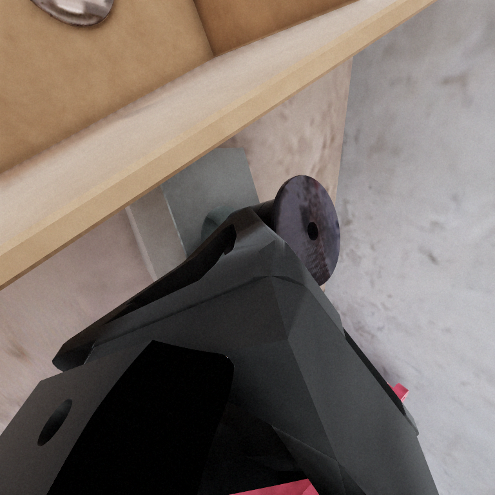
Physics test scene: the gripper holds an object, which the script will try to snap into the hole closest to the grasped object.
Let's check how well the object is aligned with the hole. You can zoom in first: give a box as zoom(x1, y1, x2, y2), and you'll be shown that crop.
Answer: zoom(150, 150, 330, 330)
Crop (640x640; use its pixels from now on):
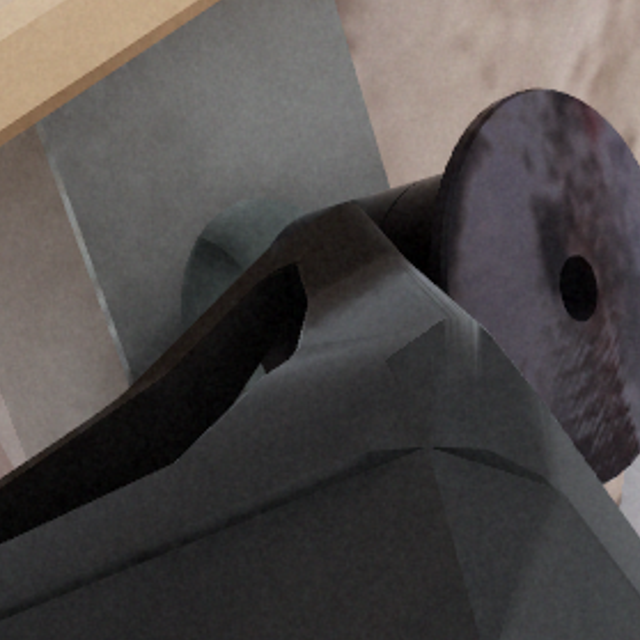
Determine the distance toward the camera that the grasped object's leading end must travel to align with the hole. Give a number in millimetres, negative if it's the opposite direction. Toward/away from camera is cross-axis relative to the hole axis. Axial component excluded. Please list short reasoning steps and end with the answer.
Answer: Leading end at (338, 321), hole at (282, 315)
Gap along the axis ≈ 6.7 mm
Pushed straight in, it lands at (310, 326)
Its miss has a component of 25.4 px away from the camera
Scale that way ≈ 4.6 px/mm
Offset = 25.4 / 4.6 = 5.5 mm
Answer: 5.5
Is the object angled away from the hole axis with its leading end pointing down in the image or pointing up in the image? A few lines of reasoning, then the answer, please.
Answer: Leading end at (338, 321)
30 mm back along its center line: (489, 300)
If it were straight, that would be at (496, 292)
The difference has a component of 6.5 px down in the image
At about 7.59 px/mm, that's 6.5 / 7.59 = 0.9 mm
Its rear end leans asin(0.9 / 30) = 2° that way, so its leading end points up in the image
Answer: up
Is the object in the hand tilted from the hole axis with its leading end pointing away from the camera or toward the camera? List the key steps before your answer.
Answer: If it were straight, the object would be seen about 45° from end-on
It's seen about 42° from end-on
Its rear end leans 45 - 42 = 3° toward the camera, so its leading end points away from the camera
Answer: away
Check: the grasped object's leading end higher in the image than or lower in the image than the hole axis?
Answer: lower
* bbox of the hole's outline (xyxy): [181, 198, 364, 435]
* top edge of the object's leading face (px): (319, 210)
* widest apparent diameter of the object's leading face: 223 px
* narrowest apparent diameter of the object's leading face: 168 px
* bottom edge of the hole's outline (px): (304, 432)
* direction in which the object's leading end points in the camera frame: [-0.66, 0.07, 0.74]
